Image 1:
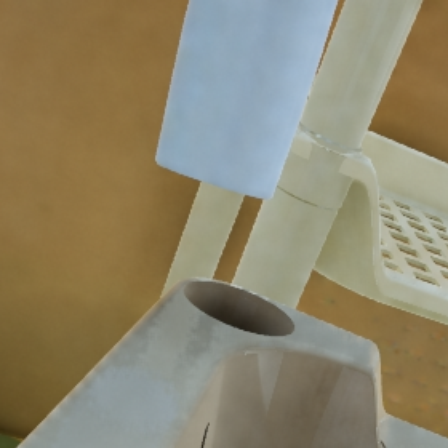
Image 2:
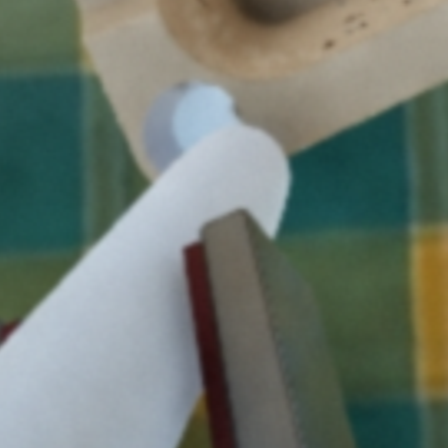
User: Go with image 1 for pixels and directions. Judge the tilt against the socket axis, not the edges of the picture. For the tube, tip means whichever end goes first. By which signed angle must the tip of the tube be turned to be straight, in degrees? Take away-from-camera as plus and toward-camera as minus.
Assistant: +10°
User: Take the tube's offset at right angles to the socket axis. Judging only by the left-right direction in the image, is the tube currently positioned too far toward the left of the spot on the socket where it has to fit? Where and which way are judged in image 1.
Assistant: Yes
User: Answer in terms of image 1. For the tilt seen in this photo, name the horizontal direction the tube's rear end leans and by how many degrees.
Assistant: Left, 5°
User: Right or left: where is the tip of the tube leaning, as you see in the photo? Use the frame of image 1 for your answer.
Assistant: right
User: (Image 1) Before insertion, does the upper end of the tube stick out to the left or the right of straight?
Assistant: left
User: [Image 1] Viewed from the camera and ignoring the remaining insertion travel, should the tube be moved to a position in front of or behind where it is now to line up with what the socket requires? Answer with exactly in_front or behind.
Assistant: behind
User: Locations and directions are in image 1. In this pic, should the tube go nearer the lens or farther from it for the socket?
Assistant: Farther
